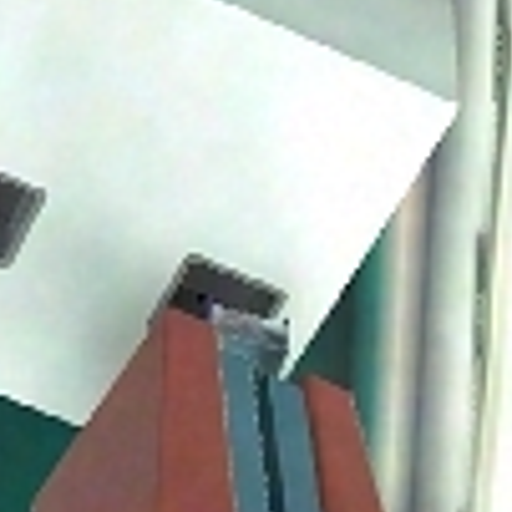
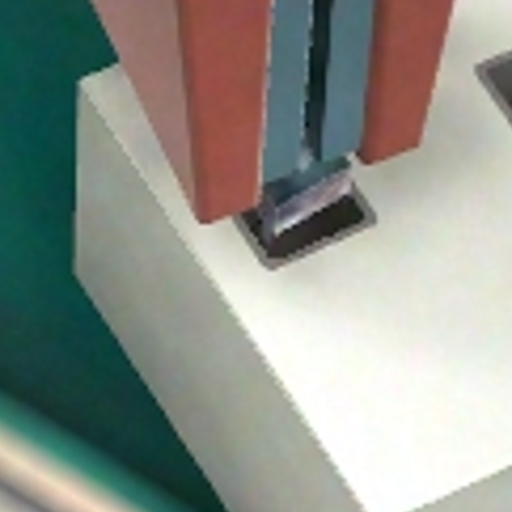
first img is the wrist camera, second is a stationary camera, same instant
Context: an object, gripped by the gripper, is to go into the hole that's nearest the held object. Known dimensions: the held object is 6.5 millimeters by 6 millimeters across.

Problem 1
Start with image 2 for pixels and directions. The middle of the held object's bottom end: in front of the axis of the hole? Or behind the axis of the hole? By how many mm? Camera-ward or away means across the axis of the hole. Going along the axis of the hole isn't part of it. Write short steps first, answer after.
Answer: Image 2: leading end at (285, 193), hole at (294, 202)
Image 1: leading end at (235, 333), hole at (217, 310)
Let g be the gap along the axis, d the offset away from image 2's camera, and s the offset to the right in image 2
s ≈ -0.6 mm
In image 2 it looks 0.6 mm out along the axis: 0.56 g + 0.83 d = 0.6
In image 1 it looks 1.6 mm across the axis (right is positive): -0.81 d - 0.58 s = 1.6
Solving: g = 3.4 mm, d = -1.5 mm
Final answer: in front, 1.5 mm
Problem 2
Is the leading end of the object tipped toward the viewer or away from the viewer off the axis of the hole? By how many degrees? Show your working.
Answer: If it were straight, the object would be seen about 34° from end-on
It's seen about 31° from end-on
Its back end leans 34 - 31 = 3° toward the viewer, so its leading end points away from the viewer
Final answer: away, 3°
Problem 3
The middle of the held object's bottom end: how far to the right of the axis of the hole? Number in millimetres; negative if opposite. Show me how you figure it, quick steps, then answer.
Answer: Leading end at (285, 193), hole at (294, 202)
Gap along the axis ≈ 3.3 mm
Pushed straight in, it lands at (284, 220)
Its miss has a component of 9.4 px to the left
Scale that way ≈ 14.98 px/mm
Offset = 9.4 / 14.98 = 0.6 mm
Final answer: -0.6
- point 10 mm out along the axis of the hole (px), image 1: (210, 390)
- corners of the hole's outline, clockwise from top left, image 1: (193, 260), (279, 296), (240, 359), (155, 324)
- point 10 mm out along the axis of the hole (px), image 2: (299, 117)
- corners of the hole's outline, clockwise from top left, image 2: (221, 186), (317, 143), (368, 219), (271, 262)
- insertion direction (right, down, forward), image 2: [0.00, 0.56, 0.83]
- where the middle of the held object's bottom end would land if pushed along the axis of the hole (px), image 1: (237, 308)
